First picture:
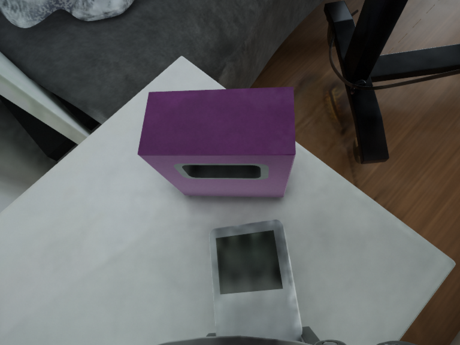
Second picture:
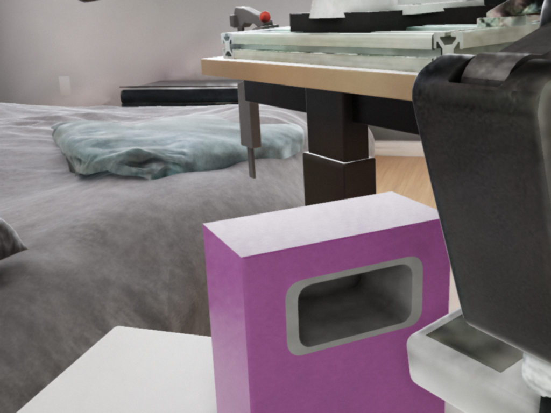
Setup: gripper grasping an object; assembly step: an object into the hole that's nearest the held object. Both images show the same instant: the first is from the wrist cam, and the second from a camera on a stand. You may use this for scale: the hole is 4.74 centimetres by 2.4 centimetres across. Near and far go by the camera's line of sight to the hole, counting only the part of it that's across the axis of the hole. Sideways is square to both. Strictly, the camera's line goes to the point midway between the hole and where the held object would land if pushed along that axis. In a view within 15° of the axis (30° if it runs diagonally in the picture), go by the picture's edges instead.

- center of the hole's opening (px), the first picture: (222, 172)
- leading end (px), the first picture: (246, 225)
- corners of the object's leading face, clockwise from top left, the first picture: (208, 228), (279, 217), (282, 222), (217, 231)
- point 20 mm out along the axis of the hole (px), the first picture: (220, 203)
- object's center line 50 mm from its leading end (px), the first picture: (258, 324)
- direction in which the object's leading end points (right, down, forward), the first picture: [-0.10, -0.93, 0.36]
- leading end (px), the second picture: (449, 332)
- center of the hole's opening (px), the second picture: (357, 304)
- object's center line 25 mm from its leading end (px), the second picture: (513, 362)
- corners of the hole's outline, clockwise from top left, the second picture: (297, 287), (412, 261), (411, 320), (299, 349)
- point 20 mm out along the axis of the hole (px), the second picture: (388, 327)
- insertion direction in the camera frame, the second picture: [-0.41, -0.25, 0.88]
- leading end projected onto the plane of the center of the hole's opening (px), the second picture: (394, 296)
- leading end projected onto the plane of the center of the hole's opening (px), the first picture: (247, 172)

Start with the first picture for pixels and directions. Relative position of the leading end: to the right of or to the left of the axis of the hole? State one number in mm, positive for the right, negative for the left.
16

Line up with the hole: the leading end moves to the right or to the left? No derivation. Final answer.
left

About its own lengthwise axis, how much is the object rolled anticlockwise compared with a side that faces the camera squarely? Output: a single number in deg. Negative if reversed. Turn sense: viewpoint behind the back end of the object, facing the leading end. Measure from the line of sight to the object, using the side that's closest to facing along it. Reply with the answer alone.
11

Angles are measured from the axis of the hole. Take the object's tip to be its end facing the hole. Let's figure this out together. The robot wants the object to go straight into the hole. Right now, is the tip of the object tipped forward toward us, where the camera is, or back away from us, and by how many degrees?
Back away from us, 2 degrees.

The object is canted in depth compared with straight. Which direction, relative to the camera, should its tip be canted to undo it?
Toward the camera

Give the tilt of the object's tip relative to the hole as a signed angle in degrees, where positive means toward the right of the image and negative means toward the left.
-9°

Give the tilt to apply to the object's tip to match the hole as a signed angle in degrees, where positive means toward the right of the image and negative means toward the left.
+9°

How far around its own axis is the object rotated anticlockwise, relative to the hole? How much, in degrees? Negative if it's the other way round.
8

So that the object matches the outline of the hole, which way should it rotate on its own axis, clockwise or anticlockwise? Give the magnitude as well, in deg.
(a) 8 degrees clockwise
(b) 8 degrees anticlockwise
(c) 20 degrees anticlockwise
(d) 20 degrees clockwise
a

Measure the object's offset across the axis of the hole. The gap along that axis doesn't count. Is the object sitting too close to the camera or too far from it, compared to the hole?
Too close

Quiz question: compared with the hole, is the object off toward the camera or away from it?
Toward it

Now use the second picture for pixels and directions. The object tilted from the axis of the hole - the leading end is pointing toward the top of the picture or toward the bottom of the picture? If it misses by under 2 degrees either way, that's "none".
down

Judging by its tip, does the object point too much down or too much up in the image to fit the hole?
down
